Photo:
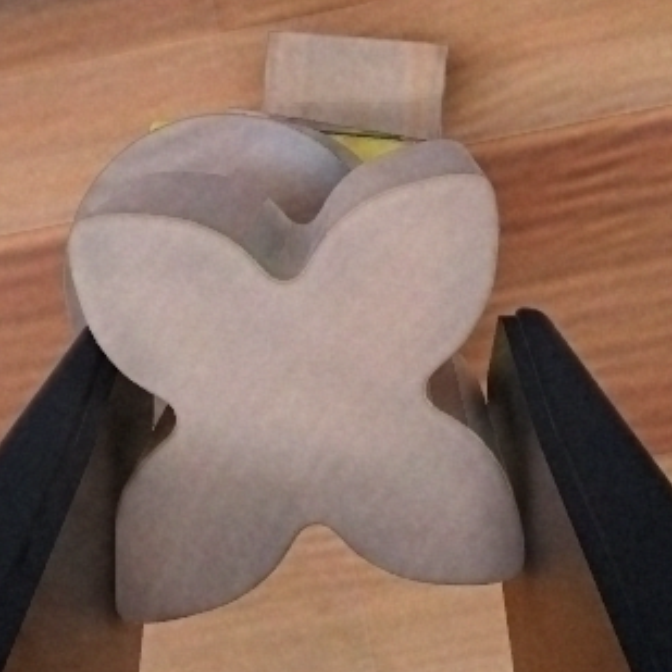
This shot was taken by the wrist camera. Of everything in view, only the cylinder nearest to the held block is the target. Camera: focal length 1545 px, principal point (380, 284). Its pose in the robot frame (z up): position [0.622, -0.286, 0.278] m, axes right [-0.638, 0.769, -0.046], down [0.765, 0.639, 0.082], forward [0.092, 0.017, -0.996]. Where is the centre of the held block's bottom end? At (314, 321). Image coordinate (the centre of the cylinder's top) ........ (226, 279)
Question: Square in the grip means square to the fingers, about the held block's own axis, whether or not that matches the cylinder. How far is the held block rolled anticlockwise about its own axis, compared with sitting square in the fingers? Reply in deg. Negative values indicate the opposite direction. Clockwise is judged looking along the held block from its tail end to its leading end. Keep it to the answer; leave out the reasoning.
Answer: 5

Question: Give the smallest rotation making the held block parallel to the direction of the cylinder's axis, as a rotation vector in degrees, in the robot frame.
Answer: [6, -2, 0]

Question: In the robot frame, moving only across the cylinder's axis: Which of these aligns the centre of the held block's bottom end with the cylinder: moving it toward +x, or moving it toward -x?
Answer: +x

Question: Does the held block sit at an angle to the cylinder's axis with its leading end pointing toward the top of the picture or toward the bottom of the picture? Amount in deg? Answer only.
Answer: up, 5 deg

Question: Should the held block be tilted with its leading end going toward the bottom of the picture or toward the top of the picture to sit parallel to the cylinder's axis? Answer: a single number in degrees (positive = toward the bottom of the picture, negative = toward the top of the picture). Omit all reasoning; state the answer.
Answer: 5

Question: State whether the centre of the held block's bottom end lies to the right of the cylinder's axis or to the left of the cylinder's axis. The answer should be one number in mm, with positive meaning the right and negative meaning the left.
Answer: 9

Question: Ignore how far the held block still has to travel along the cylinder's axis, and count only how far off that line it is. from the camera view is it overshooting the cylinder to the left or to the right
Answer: to the right

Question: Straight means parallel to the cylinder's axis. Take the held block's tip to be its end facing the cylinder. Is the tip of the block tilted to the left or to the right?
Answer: The tip is tilted to the left.

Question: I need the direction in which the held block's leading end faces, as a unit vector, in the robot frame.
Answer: [-0.03, -0.10, -0.99]

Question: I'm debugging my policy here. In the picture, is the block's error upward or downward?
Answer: Downward

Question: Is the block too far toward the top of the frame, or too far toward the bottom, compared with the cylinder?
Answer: Too far toward the bottom

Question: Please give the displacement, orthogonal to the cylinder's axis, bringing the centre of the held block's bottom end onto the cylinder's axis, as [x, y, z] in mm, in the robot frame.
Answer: [4.7, -8.1, 0.0]

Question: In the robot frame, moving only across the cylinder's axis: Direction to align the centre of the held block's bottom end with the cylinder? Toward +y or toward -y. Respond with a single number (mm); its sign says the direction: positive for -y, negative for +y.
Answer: 8

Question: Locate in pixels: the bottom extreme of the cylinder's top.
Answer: (227, 444)

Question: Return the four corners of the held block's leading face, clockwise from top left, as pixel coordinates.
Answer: (121, 175), (466, 135), (501, 462), (168, 500)

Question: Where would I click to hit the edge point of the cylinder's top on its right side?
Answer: (393, 280)

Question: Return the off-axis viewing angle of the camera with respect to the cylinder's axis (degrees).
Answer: 9 deg

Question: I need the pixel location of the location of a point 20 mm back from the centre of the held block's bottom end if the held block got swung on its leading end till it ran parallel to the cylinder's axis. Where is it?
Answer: (285, 357)

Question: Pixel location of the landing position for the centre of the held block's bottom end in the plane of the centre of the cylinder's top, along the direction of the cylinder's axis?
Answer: (335, 297)
